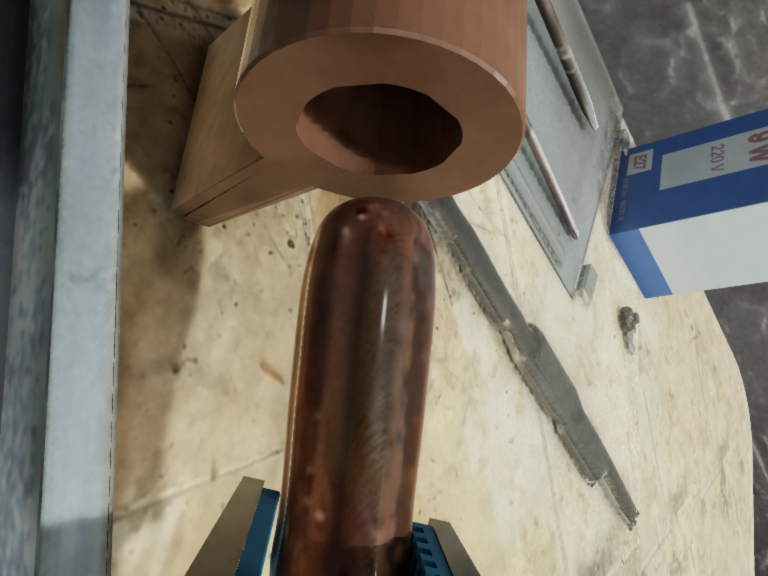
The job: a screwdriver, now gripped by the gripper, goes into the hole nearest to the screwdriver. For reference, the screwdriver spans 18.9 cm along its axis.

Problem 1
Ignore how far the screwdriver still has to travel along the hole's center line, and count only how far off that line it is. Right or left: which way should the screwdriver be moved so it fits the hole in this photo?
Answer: left

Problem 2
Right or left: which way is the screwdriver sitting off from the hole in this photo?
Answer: right

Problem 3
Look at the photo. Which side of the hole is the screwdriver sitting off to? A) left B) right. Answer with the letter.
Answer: B

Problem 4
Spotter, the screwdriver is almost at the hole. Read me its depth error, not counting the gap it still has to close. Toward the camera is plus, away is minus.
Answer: -15 mm

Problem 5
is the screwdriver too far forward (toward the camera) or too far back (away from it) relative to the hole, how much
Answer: too far back, 15 mm

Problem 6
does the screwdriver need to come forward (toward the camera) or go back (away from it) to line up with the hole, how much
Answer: forward, 15 mm
